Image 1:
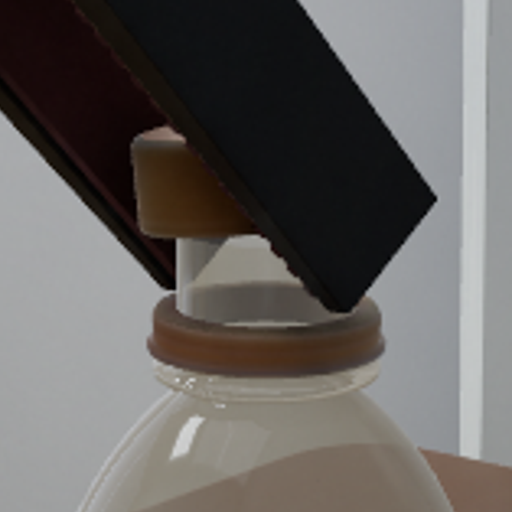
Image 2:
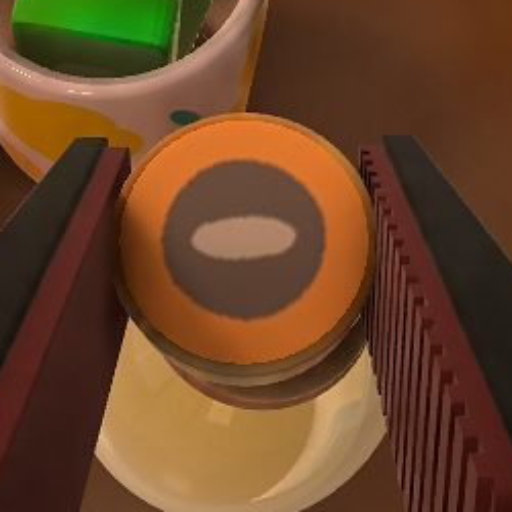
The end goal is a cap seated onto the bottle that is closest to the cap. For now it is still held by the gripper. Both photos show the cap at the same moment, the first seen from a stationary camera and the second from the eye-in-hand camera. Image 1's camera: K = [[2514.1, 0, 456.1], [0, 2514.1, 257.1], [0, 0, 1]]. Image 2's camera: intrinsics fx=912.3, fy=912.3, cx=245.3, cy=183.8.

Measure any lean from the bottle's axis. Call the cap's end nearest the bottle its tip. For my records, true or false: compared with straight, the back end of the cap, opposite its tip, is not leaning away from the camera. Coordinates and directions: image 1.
False

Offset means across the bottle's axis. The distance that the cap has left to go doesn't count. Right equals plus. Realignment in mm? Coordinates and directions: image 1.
2 mm

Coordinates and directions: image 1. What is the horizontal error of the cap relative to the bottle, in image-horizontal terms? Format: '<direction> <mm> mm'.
left 2 mm

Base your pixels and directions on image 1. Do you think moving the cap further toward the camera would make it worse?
No

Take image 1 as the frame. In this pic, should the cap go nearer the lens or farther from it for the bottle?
Nearer

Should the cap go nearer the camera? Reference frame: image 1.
Yes

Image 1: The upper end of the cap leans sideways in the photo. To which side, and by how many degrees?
Left, 7°

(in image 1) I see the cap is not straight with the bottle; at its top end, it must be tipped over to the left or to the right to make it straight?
It must be tipped to the right.
